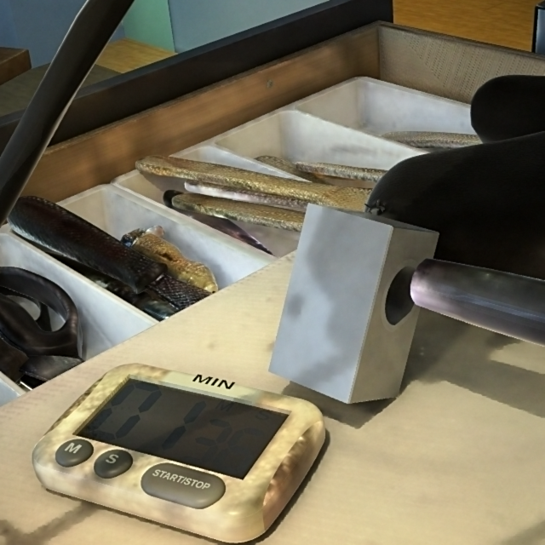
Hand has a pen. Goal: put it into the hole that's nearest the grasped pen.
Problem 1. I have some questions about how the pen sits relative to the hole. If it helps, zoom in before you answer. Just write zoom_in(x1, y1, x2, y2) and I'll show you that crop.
zoom_in(245, 100, 545, 400)
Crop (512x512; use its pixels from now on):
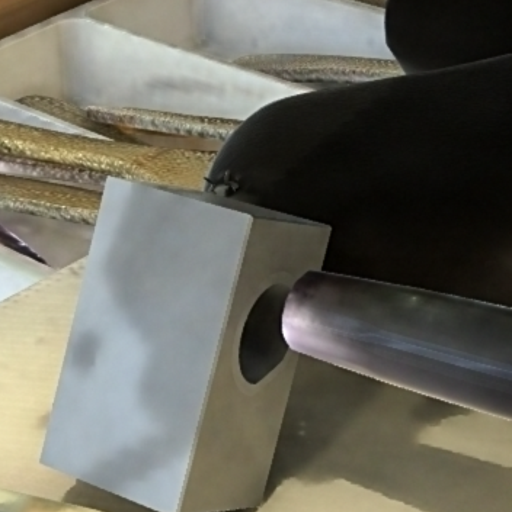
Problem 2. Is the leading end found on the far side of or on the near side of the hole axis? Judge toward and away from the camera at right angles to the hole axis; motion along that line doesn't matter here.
Near side
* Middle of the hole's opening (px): [267, 334]
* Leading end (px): [301, 309]
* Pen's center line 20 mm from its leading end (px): [398, 334]
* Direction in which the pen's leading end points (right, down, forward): [-0.78, -0.22, 0.59]
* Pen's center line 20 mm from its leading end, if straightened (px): [397, 338]
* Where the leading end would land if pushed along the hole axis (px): [261, 296]
